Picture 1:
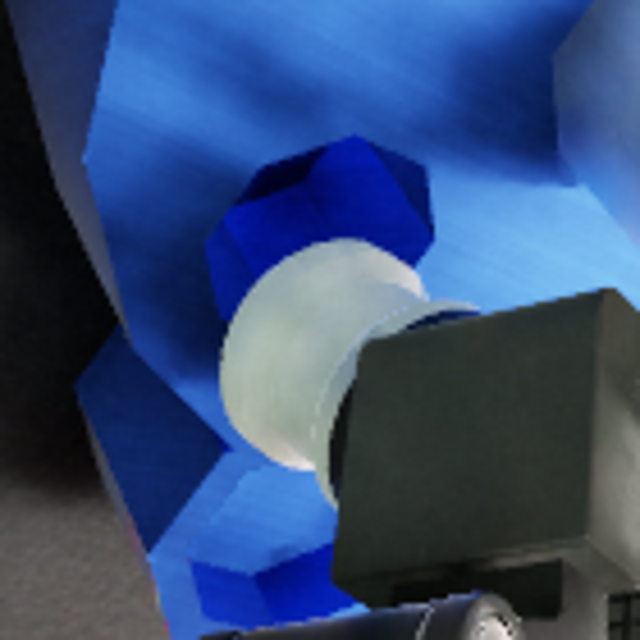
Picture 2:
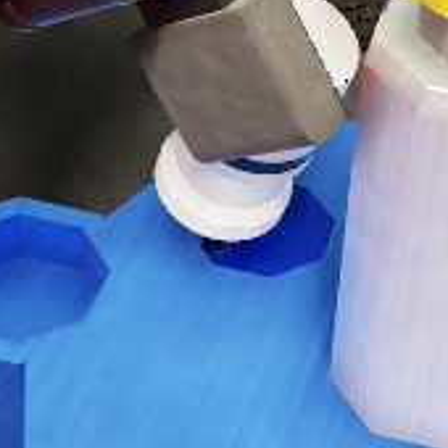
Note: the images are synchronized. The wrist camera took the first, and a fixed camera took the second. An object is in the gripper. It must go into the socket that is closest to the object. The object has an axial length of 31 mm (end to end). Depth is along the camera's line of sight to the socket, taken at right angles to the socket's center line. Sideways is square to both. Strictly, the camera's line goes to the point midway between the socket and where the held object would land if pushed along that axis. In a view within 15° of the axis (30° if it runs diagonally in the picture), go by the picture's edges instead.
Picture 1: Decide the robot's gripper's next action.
Swing the object's back end 17° left and 4° to the far side, pivoting on its leading end. Move the object 5.0 mm right and 3.6 mm to the near side. Then push it straight in.
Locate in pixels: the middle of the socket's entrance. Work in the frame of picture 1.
(324, 242)
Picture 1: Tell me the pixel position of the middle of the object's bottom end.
(308, 340)
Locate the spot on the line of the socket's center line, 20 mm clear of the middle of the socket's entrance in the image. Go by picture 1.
(424, 401)
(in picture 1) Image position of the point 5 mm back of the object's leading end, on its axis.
(345, 365)
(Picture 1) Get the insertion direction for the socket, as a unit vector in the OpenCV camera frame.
[-0.42, -0.54, 0.73]
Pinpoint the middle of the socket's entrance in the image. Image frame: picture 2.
(262, 225)
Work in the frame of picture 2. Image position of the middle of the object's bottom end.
(218, 191)
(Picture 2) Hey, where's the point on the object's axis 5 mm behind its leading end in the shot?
(228, 168)
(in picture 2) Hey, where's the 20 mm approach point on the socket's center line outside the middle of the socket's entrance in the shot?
(268, 109)
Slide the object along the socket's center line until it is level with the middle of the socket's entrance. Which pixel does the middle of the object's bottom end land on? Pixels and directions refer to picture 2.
(217, 218)
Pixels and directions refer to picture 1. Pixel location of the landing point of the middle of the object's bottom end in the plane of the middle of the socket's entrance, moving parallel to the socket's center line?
(287, 302)
